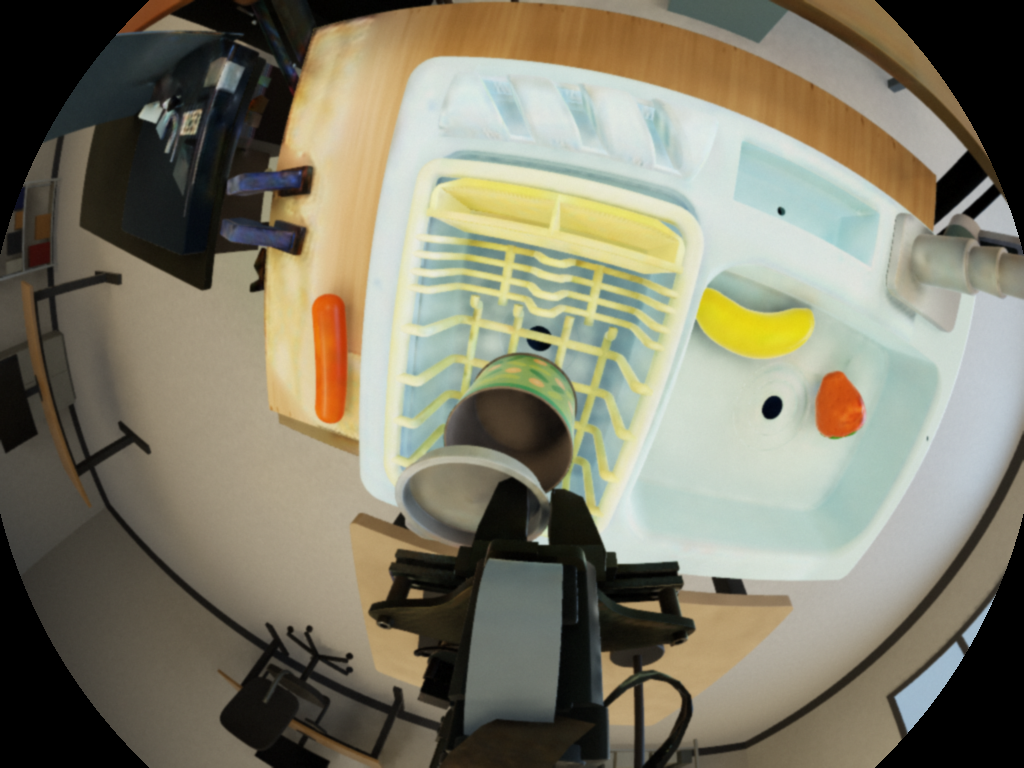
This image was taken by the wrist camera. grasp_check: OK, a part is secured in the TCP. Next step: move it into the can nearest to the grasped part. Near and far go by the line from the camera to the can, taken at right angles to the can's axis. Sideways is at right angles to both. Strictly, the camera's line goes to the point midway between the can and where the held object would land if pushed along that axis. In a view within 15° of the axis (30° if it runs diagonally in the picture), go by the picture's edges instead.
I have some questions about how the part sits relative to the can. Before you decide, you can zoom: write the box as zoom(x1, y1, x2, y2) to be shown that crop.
zoom(320, 320, 630, 630)
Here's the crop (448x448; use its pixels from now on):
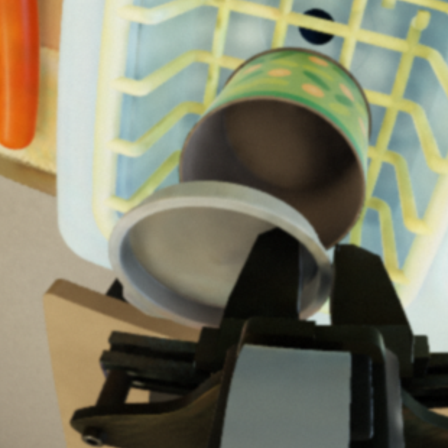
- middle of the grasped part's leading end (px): [223, 250]
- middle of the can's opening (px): [269, 185]
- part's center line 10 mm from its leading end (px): [218, 276]
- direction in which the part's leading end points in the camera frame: [0.08, -0.55, 0.83]
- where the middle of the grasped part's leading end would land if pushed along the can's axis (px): [243, 205]

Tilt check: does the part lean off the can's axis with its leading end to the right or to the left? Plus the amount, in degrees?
left, 9.4°

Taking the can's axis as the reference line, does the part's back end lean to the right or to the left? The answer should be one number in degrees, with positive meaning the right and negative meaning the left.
9.4

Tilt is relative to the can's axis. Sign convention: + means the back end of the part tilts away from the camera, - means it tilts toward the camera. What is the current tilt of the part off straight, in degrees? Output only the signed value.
+11.1

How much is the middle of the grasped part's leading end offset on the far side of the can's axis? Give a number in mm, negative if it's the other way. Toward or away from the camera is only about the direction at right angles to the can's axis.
11.4

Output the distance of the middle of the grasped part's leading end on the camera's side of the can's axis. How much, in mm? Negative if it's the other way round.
-11.4
